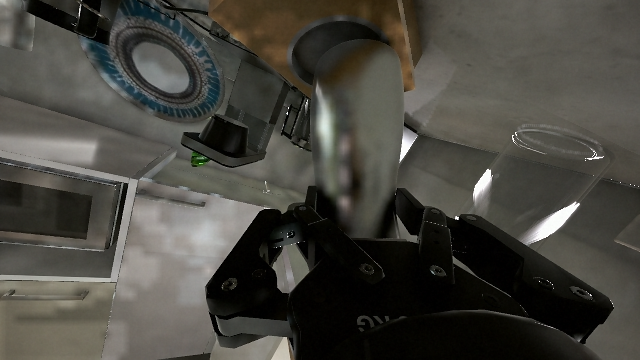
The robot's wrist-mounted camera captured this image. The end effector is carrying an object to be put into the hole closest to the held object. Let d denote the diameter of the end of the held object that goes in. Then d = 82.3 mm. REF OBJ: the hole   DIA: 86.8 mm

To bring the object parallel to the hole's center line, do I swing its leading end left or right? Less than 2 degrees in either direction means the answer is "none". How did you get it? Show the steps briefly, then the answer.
Leading end at (355, 71)
50 mm back along its center line: (355, 120)
If it were straight, that would be at (356, 120)
The difference has a component of 0.9 px left
At about 1.07 px/mm, that's 0.9 / 1.07 = 0.8 mm
Its rear end leans asin(0.8 / 50) = 1° that way, so its leading end points right
=> none
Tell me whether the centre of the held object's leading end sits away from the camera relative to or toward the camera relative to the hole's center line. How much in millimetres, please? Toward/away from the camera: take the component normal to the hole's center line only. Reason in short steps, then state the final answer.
Leading end at (355, 71), hole at (337, 64)
Gap along the axis ≈ 4.4 mm
Pushed straight in, it lands at (355, 67)
Its miss has a component of 4.5 px away from the camera
Scale that way ≈ 0.73 px/mm
Offset = 4.5 / 0.73 = 6.2 mm
=> away, 6.2 mm
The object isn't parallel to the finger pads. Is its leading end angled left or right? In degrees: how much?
right, 1 degree
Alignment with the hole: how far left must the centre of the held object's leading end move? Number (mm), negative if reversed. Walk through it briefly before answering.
Leading end at (355, 71), hole at (337, 64)
Gap along the axis ≈ 4.4 mm
Pushed straight in, it lands at (355, 67)
Its miss has a component of 18.7 px right
Scale that way ≈ 1.05 px/mm
Offset = 18.7 / 1.05 = 17.8 mm
=> +17.8
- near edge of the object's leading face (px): (358, 37)
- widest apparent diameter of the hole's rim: 94 px
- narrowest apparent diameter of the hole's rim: 69 px
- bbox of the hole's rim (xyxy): [291, 20, 385, 90]
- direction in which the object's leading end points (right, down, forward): [0.04, -0.99, 0.09]
